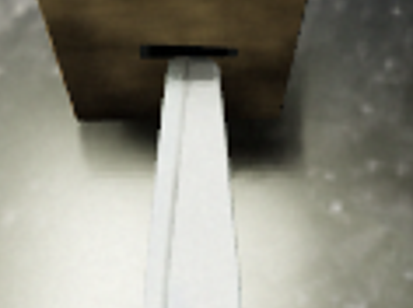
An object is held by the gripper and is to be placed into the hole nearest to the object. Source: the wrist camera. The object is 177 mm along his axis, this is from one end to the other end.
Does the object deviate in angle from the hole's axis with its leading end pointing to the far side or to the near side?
far side
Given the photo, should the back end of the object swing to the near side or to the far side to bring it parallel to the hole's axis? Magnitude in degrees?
8.9 degrees to the far side
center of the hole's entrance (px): (189, 51)
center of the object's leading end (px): (193, 58)
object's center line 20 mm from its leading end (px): (192, 186)
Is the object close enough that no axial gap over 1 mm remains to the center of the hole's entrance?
yes
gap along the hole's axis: 1 mm
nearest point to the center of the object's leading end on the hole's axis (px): (189, 56)
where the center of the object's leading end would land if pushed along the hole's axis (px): (193, 53)
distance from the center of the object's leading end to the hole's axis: 1 mm
